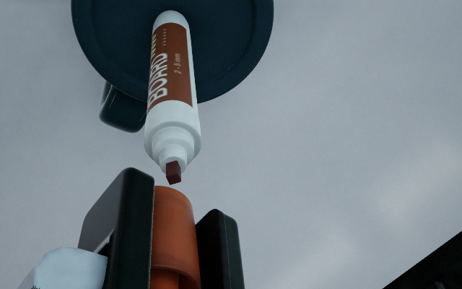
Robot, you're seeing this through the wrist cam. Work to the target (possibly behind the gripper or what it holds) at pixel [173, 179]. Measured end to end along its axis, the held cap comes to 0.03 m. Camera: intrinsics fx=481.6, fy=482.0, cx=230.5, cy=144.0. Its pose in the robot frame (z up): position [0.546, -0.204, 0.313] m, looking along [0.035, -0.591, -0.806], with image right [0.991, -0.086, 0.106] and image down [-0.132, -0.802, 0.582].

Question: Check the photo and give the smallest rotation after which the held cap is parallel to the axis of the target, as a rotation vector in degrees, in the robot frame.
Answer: [1, 0, 0]
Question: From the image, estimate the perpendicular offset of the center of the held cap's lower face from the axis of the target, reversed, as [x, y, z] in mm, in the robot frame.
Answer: [3.9, -2.7, 0.0]
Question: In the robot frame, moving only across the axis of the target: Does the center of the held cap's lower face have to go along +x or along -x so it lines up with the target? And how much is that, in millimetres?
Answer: +x, 3.9 mm
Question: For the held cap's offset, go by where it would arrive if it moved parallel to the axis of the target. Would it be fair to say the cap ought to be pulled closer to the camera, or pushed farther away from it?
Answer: pushed
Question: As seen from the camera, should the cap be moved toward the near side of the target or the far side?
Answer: far
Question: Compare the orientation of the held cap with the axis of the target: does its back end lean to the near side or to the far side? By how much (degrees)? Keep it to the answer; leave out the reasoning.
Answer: near side, 0.6 degrees
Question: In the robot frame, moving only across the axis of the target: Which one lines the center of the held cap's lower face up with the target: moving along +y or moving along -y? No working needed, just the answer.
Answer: -y
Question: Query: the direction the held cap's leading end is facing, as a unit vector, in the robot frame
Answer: [0.00, -0.01, -1.00]
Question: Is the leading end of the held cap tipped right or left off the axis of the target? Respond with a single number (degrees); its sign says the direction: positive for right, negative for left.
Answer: 0.0
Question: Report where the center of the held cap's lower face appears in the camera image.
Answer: (157, 212)
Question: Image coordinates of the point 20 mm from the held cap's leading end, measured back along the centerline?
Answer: (155, 275)
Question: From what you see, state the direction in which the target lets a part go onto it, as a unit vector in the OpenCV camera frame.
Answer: [-0.11, -0.58, 0.81]
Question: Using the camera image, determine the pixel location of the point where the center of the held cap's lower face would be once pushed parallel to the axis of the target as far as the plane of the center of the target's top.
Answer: (158, 173)
